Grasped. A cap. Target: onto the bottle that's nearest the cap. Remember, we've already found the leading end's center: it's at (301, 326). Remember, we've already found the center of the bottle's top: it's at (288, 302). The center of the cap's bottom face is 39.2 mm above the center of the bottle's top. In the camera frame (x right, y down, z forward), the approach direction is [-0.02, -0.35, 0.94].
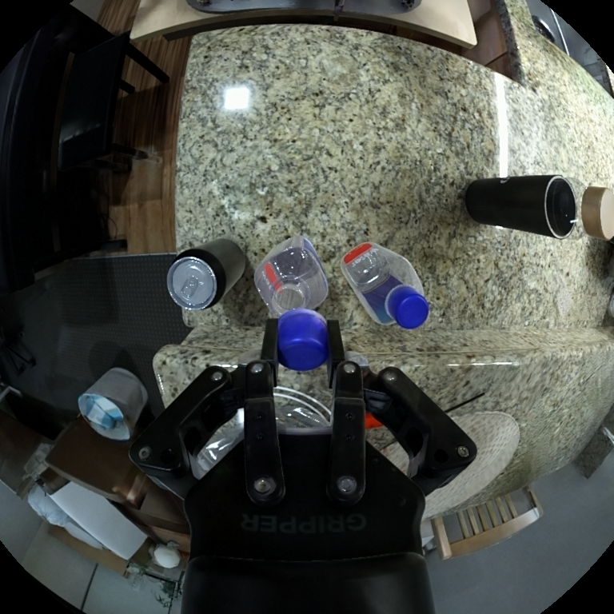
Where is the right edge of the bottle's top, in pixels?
(305, 304)
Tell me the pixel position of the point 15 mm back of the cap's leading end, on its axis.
(301, 346)
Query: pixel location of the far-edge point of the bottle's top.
(287, 318)
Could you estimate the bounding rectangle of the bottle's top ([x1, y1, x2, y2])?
[271, 286, 305, 318]
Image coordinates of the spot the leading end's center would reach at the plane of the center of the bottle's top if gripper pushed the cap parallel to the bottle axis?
(301, 304)
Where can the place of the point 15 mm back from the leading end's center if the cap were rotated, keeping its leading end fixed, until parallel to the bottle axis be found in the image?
(301, 338)
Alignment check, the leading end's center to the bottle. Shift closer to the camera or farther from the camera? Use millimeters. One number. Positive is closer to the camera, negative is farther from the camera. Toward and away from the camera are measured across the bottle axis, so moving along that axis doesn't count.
1
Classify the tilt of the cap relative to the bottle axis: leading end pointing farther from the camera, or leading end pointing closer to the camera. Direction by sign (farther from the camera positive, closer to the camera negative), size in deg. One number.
-22
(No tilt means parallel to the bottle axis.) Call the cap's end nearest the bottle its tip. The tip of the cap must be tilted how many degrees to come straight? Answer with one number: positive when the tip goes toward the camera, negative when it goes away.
-22°
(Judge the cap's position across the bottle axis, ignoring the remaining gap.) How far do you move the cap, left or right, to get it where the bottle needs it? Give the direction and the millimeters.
10 mm left
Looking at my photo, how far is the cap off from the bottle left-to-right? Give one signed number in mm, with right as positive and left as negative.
+10 mm
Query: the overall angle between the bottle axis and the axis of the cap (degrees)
22
